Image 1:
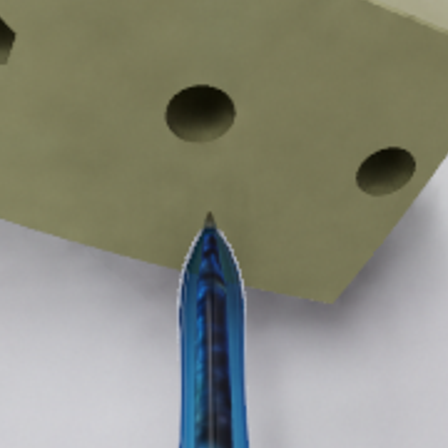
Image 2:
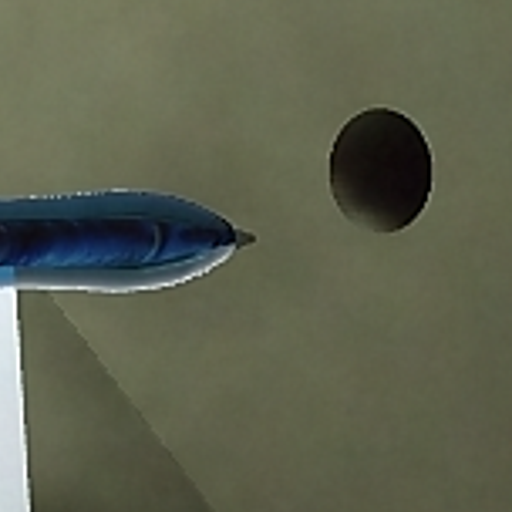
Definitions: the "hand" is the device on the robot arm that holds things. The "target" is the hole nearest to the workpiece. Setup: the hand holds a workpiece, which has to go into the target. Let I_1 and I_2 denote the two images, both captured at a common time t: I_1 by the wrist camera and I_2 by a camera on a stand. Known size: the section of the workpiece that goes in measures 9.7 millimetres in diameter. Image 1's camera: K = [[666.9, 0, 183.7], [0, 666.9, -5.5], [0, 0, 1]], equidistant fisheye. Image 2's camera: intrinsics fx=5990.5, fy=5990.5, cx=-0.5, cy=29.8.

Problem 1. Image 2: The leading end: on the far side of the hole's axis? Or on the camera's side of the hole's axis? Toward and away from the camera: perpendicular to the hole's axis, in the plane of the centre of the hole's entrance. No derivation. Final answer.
Far side
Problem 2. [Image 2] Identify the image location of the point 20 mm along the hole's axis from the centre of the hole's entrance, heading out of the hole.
[265, 174]
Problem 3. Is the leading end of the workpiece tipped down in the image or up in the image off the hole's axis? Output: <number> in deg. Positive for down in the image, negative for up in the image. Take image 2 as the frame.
1
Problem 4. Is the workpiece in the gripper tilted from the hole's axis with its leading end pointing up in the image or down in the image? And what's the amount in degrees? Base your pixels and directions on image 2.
Down, 1°
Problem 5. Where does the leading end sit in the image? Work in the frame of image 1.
[209, 212]
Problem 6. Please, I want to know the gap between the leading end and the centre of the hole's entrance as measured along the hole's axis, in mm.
18.8 mm
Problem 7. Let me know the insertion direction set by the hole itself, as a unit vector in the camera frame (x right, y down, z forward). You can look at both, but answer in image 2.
[0.62, 0.00, 0.78]
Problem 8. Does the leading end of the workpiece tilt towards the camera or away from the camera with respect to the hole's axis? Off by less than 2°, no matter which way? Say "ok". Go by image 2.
Towards
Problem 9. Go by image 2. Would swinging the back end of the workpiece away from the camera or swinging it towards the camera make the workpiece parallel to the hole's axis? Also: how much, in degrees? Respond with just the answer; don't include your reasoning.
Towards, 3°
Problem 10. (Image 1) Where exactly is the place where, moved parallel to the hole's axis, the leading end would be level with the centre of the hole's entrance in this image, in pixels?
[202, 144]
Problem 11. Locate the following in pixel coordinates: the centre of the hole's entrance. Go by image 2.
[380, 171]
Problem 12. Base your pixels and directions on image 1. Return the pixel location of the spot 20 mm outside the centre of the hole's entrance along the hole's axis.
[208, 186]
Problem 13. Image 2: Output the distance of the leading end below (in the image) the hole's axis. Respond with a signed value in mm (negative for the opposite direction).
6.4
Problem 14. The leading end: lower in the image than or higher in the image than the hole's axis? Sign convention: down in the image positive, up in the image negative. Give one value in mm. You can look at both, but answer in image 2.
6.4
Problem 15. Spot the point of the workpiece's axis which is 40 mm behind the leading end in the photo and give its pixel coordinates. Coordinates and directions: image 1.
[213, 428]
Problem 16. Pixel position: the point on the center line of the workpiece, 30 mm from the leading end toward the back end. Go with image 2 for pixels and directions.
[57, 242]
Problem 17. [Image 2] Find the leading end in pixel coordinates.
[254, 238]
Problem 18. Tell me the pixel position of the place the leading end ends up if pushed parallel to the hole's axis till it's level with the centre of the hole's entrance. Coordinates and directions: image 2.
[362, 234]
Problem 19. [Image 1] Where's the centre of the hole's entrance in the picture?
[200, 114]
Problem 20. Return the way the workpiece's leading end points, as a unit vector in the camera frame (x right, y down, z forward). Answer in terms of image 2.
[0.66, 0.01, 0.75]
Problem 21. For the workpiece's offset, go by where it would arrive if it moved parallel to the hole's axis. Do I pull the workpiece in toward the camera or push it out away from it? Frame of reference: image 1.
Pull it in toward the camera, 6.8 mm.
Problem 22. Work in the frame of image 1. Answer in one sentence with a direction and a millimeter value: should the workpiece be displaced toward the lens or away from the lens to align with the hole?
It should be displaced 6.8 mm toward the lens.
